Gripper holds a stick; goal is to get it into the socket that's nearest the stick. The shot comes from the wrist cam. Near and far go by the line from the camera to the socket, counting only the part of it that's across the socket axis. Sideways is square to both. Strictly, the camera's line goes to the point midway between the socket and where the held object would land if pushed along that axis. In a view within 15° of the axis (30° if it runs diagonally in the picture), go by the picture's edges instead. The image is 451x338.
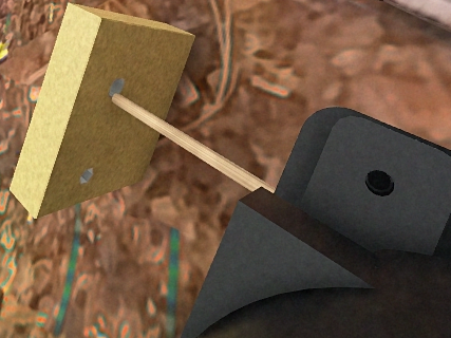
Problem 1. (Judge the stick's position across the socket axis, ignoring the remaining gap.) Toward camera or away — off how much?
2.5 mm toward the camera.

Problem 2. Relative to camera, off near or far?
Near

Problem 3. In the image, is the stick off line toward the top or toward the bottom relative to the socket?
Toward the bottom
